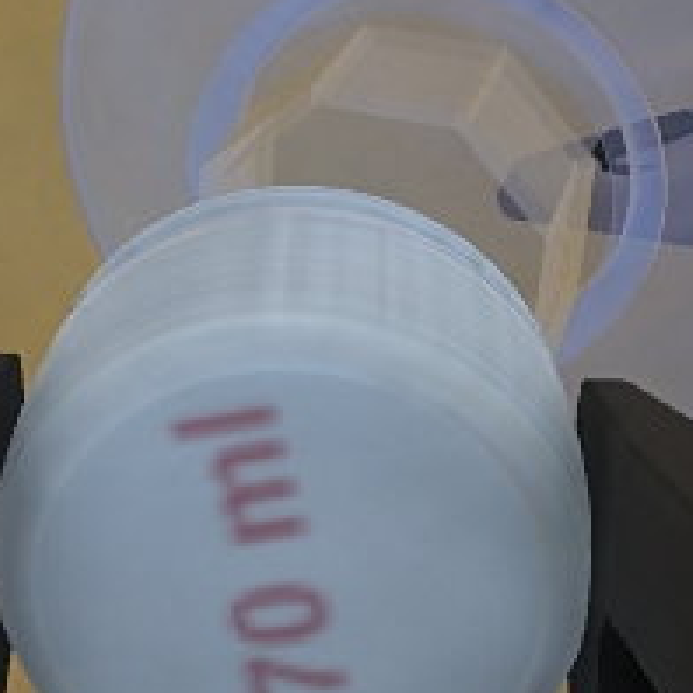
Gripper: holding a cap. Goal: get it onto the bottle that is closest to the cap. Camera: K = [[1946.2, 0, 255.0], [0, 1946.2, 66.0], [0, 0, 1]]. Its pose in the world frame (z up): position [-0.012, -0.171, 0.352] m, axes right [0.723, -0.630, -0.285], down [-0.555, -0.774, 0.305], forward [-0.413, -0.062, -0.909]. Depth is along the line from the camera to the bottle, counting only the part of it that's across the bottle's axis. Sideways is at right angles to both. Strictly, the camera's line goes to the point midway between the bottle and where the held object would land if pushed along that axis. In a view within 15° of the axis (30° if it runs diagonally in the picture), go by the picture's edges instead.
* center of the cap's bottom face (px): (301, 415)
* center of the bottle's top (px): (371, 272)
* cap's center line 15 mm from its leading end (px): (291, 555)
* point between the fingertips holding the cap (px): (296, 461)
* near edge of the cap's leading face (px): (416, 205)
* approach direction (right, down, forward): [0.28, -0.30, 0.91]
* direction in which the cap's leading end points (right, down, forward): [0.06, -0.35, 0.94]
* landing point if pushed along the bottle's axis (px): (360, 311)
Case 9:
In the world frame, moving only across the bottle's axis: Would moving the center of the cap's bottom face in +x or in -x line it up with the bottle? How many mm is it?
+x, 2.5 mm
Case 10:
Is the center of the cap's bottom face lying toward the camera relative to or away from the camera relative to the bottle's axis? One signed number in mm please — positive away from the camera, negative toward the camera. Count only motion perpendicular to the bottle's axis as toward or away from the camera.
+3.0
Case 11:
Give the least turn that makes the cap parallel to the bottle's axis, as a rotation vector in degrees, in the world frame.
[-10, -9, 0]
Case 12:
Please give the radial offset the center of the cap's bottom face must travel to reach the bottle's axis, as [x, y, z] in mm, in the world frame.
[2.5, 1.8, 0.0]
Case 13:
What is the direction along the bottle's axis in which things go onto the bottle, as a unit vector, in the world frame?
[0.00, 0.00, -1.00]
